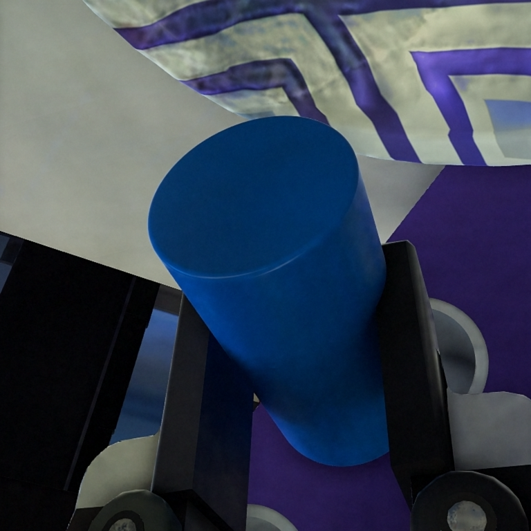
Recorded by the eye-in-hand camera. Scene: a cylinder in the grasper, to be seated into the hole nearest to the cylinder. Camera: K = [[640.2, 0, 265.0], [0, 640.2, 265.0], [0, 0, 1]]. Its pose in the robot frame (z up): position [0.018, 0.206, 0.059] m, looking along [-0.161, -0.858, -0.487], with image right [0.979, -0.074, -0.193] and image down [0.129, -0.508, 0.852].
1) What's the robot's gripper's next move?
Tilt the cylinder's tail end 9° left and 4° down in the image, pivoting on its leading end. Shift the cylinder 0.0091 m right and 0.0120 m up in the image. Then slide it straight in.
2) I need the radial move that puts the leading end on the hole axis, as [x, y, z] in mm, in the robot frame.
[5.8, 2.5, -13.7]
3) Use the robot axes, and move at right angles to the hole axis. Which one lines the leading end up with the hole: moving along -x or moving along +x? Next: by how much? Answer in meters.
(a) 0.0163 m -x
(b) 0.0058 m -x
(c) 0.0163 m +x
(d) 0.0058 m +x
d
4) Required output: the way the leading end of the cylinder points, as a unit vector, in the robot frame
[0.26, -0.96, 0.10]
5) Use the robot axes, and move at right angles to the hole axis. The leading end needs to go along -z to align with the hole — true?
yes
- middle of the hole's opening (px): (406, 365)
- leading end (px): (346, 396)
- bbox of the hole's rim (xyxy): [344, 306, 475, 430]
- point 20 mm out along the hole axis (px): (377, 325)
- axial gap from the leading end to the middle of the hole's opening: 0.0162 m
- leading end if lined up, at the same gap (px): (383, 333)
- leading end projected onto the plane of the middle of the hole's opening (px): (373, 424)
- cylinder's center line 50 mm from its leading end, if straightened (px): (217, 267)
